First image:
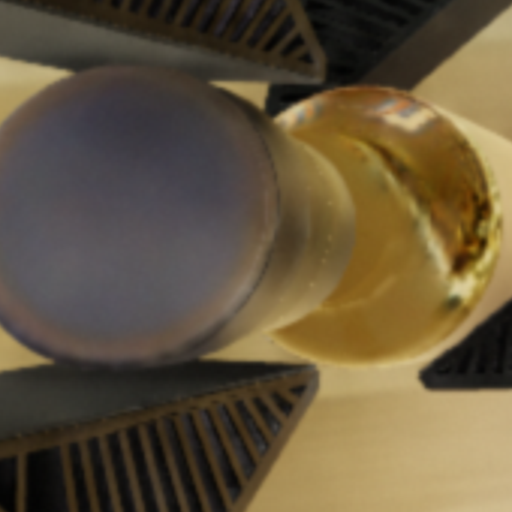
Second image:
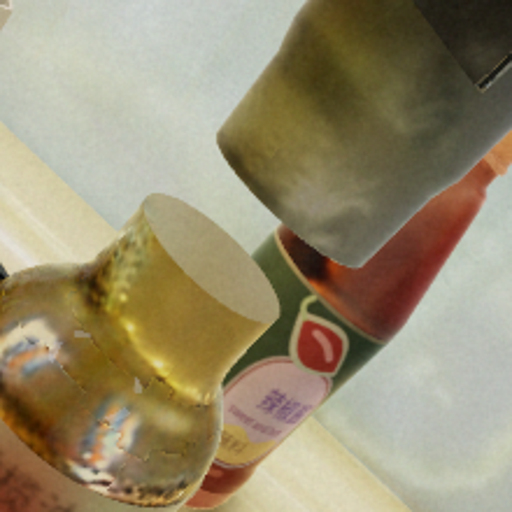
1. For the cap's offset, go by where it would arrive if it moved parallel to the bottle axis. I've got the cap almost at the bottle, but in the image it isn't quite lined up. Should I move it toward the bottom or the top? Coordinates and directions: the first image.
top
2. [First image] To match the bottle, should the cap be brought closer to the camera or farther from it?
Closer
